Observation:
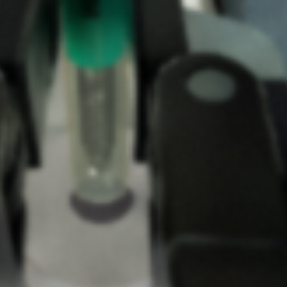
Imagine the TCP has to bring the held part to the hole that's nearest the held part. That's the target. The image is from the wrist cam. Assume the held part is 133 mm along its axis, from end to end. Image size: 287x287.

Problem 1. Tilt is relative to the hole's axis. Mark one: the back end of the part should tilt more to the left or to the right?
left

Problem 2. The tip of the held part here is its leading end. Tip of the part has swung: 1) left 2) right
1

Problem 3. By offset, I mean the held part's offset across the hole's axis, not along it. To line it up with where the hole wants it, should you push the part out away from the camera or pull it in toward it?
Push out

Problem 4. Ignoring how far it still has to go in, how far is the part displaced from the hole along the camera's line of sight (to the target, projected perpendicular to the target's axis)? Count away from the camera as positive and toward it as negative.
-2 mm

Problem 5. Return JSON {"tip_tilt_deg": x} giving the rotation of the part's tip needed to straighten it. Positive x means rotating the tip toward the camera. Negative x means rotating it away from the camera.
{"tip_tilt_deg": -5}
